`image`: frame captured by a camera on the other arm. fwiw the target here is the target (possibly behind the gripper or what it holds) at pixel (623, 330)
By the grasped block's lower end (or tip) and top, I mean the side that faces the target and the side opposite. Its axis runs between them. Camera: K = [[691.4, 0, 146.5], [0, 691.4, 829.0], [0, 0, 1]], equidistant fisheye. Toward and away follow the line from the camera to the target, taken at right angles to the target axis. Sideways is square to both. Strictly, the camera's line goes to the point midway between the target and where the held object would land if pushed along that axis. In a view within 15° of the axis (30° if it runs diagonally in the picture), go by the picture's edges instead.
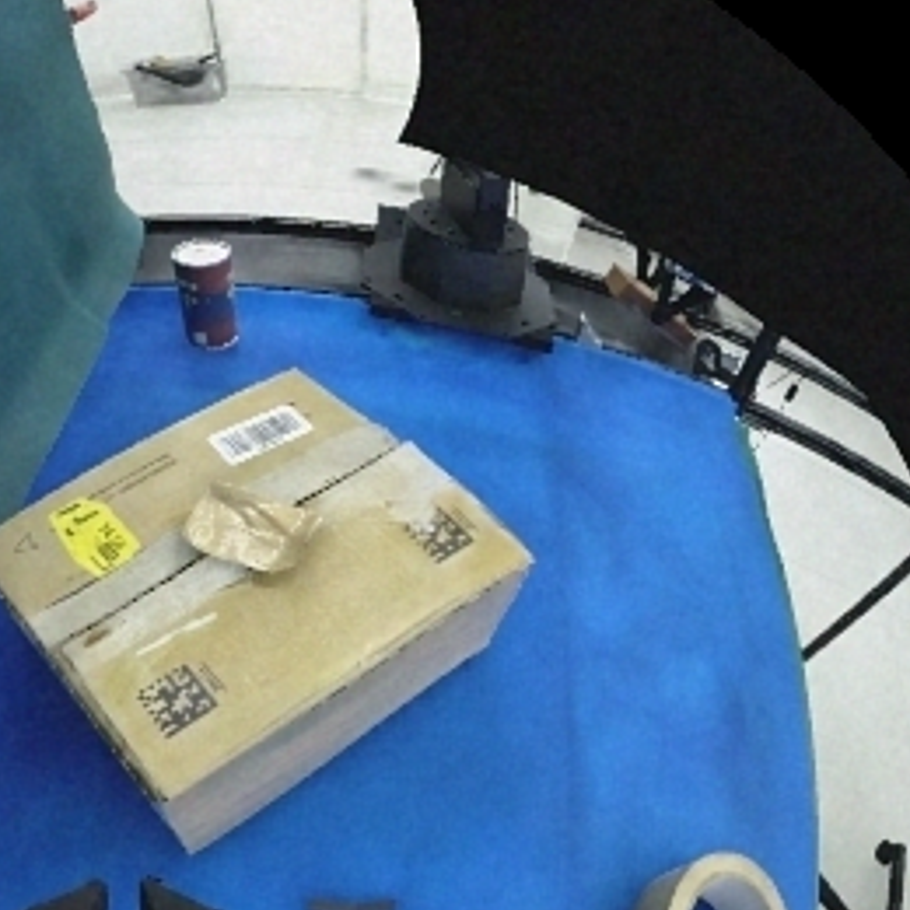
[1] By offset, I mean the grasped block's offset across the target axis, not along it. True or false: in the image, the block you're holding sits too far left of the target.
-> False

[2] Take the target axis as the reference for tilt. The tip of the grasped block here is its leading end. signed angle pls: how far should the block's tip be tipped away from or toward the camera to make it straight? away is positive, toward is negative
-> +16°

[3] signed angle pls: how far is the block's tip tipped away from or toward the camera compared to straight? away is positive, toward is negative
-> -16°

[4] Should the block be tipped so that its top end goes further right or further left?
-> left
